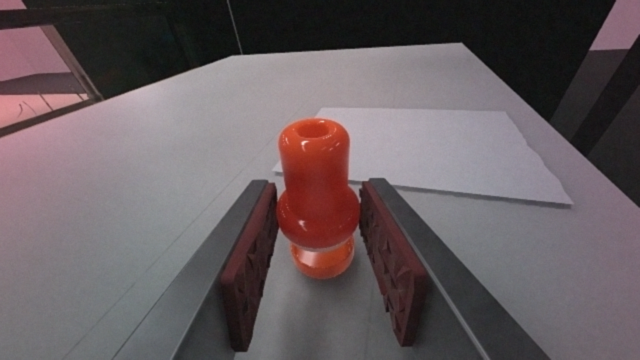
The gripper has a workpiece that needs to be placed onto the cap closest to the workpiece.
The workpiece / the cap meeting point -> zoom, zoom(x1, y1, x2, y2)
zoom(150, 10, 460, 320)
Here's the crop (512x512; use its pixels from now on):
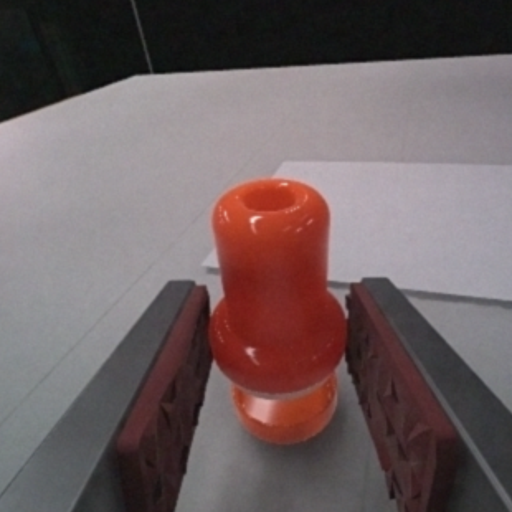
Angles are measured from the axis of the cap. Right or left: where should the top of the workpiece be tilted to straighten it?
left
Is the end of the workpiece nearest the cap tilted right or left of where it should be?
left
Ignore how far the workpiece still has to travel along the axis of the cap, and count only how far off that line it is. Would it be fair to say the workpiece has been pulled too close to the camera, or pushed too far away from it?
pulled
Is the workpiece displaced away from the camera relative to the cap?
No
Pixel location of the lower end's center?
(279, 356)
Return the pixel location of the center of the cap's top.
(283, 379)
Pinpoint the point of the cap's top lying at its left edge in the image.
(230, 387)
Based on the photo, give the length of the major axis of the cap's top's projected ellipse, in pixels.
106
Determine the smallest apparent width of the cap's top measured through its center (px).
87
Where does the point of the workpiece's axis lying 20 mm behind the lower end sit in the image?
(274, 279)
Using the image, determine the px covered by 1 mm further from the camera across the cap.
3.4
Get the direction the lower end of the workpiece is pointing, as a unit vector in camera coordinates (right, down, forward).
[0.04, 0.78, 0.63]
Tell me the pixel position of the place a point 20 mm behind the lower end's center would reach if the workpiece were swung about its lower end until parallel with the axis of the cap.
(268, 278)
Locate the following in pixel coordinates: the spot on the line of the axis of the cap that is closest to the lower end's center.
(277, 336)
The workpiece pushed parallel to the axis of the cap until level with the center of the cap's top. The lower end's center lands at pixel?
(285, 399)
